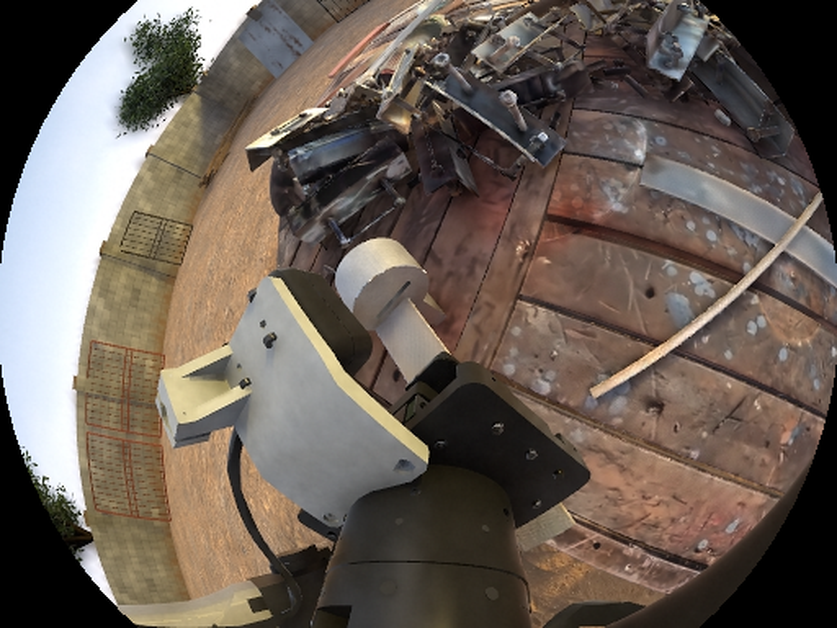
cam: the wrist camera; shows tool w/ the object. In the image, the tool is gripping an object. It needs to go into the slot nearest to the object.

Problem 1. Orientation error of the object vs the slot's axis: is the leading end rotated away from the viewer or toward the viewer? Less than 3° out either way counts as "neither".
neither
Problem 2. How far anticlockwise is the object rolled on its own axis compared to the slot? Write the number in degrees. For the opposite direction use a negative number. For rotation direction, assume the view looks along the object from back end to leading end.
-1
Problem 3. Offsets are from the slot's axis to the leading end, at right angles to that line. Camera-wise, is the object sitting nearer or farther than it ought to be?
farther
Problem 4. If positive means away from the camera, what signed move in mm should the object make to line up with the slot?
-10 mm
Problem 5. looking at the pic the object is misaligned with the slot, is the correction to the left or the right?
to the right
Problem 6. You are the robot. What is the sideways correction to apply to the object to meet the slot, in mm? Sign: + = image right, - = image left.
+6 mm
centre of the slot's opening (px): (392, 300)
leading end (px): (391, 313)
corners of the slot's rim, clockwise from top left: (407, 280), (411, 282), (378, 319), (374, 318)
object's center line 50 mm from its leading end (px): (426, 365)
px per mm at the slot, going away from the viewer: 0.8
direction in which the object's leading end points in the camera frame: [-0.51, -0.69, 0.51]
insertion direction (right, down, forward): [-0.51, -0.68, 0.53]
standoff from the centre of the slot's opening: 0.002 m
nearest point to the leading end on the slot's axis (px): (393, 302)
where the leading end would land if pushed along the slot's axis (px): (390, 312)
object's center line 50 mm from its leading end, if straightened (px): (426, 364)
